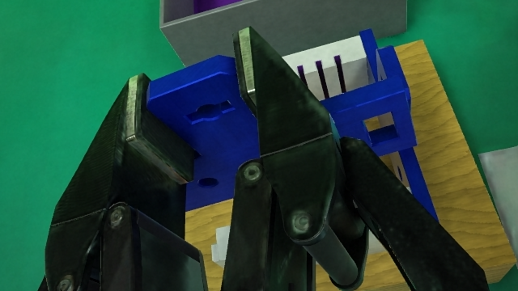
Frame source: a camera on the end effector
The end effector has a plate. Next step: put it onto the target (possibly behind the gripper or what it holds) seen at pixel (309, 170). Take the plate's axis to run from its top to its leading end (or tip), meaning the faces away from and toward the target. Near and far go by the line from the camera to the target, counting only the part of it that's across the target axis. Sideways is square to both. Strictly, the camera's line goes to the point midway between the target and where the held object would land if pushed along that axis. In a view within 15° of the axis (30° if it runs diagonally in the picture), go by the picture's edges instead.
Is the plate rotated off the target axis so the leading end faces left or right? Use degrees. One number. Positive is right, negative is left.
7
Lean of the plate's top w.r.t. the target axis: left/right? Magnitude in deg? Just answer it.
left, 7°
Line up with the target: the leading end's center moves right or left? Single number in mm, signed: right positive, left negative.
13.8
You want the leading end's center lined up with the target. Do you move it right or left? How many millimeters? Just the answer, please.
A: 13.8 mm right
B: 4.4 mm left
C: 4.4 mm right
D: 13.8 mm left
A
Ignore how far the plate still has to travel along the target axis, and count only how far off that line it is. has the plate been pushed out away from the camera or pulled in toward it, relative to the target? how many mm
pulled in toward the camera, 26.1 mm
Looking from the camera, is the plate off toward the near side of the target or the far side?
Near side
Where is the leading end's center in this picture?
[277, 178]
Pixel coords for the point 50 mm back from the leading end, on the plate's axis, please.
[213, 109]
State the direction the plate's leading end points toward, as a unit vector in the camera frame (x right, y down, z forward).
[0.39, 0.44, 0.81]
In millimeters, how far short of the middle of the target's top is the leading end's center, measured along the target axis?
56.7 mm
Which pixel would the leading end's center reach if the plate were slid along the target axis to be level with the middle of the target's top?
[305, 226]
